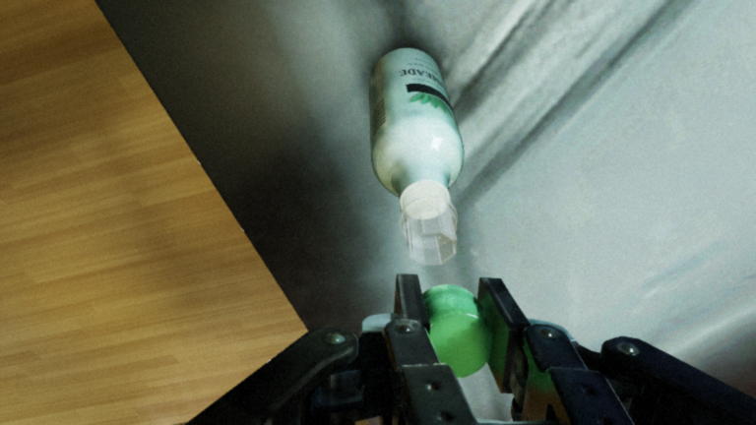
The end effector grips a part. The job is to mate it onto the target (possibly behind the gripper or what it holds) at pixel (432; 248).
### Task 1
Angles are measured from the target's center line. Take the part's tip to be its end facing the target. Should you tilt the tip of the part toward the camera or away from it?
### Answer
toward
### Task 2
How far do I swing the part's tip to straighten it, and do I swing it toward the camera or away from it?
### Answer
24°, toward the camera
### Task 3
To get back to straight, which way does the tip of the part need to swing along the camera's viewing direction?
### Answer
Toward the camera
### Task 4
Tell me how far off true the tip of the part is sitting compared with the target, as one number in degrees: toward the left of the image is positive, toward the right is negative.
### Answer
5°
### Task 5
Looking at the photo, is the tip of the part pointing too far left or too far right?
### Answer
It's pointing too far left.
